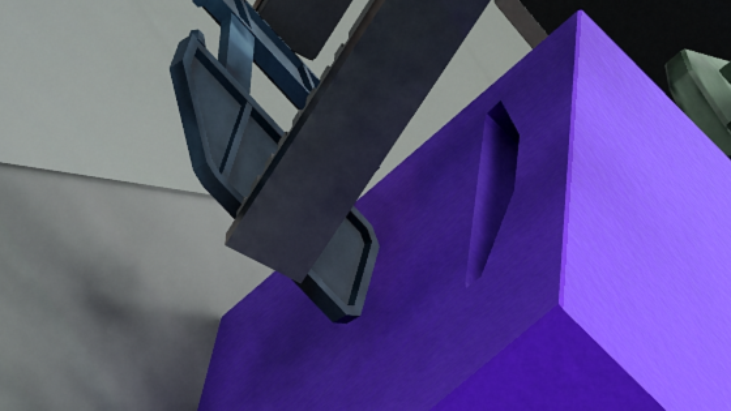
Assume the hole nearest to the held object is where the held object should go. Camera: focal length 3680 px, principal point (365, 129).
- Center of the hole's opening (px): (496, 179)
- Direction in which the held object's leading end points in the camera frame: [0.64, 0.69, 0.34]
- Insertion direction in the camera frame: [0.69, 0.68, 0.23]
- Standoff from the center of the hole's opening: 8 mm
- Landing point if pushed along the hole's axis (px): (398, 250)
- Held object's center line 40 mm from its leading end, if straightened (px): (179, 37)
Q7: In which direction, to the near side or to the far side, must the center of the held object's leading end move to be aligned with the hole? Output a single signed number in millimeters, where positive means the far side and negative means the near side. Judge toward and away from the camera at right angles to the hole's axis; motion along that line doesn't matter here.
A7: -12
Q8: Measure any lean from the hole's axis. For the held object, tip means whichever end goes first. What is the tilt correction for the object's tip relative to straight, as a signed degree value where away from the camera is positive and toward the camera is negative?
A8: -7°
